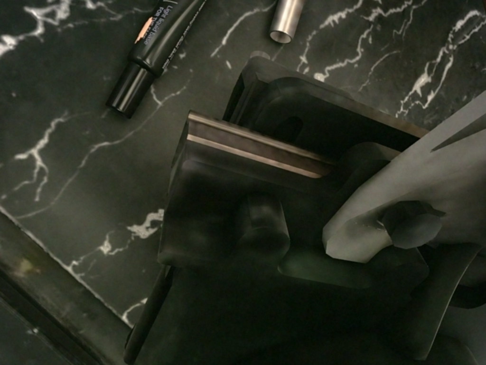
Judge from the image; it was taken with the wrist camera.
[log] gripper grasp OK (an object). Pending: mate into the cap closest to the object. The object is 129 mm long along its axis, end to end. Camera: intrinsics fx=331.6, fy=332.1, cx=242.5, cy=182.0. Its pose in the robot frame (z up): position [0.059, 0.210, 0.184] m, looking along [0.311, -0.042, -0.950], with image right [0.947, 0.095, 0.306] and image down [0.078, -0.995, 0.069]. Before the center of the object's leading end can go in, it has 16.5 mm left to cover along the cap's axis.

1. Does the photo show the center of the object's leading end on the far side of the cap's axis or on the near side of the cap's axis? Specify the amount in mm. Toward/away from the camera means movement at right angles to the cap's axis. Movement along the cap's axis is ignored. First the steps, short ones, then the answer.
Leading end at x=260, y=56, cap at x=280, y=37
Gap along the axis ≈ 16.5 mm
Pushed straight in, it lands at x=269, y=27
Its miss has a component of 6.5 px to the near side
Scale that way ≈ 0.88 px/mm
Offset = 6.5 / 0.88 = 7.4 mm
So: near side, 7.4 mm
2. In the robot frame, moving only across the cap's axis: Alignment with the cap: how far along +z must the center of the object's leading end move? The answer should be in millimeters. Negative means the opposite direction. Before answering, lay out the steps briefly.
Move right ≈ 7.4 mm, along [0.94, -0.20, 0.27]
Move to the far side ≈ 7.3 mm, along [0.27, -0.06, -0.96]
z: 7.4 × 0.27 + 7.3 × -0.96 = -5.0 mm
So: -5.0
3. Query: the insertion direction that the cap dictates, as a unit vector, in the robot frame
[0.21, 0.98, 0.00]
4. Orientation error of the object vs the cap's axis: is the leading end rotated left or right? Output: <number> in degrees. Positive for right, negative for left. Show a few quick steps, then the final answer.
Leading end at x=260, y=56
10 mm back along its center line: x=256, y=73
If it were straight, that would be at x=254, y=73
The difference has a component of 1.0 px right
At about 1.88 px/mm, that's 1.0 / 1.88 = 0.5 mm
Its tail end leans asin(0.5 / 10) = 3° that way, so its leading end points left
So: -3
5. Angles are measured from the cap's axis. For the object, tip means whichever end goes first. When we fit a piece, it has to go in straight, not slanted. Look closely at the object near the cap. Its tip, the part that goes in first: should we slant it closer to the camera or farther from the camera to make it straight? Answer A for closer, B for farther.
A
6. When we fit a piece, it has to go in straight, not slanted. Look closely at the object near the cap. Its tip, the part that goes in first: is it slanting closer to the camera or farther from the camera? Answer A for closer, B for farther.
B
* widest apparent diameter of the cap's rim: 21 px
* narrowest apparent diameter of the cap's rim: 10 px
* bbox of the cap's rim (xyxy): [270, 31, 290, 43]
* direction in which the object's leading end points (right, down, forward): [0.23, -0.96, 0.13]
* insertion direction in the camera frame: [0.29, -0.96, 0.02]
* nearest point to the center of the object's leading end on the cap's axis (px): x=271, y=65
